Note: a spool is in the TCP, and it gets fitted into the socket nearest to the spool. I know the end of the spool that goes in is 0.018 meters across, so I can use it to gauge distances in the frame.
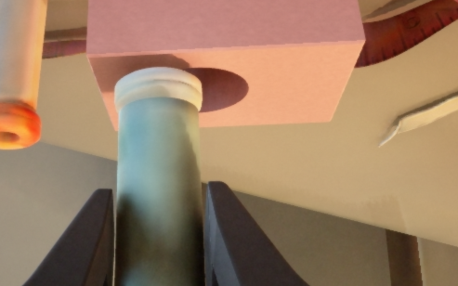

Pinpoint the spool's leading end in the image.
(158, 84)
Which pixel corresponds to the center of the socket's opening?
(196, 91)
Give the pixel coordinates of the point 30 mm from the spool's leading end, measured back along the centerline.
(159, 229)
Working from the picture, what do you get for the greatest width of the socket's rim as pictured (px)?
104 px
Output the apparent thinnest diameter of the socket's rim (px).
45 px
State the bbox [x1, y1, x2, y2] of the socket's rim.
[144, 67, 248, 113]
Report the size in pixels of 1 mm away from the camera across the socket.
1.9
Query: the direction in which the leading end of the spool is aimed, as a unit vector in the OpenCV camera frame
[0.00, -0.88, 0.47]
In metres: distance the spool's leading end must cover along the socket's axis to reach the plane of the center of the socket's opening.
0.0028 m
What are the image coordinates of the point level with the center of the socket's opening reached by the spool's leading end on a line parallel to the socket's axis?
(157, 72)
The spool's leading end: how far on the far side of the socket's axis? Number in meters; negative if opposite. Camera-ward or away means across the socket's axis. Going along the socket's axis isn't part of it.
-0.0098
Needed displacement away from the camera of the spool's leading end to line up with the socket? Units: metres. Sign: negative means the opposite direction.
0.0098
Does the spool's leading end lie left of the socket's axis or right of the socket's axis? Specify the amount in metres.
left, 0.0082 m
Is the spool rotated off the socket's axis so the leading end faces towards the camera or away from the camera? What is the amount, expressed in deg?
0 degrees
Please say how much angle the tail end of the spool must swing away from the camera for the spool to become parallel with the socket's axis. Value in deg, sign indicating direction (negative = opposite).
0
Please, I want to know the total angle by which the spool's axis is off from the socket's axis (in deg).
1 degree
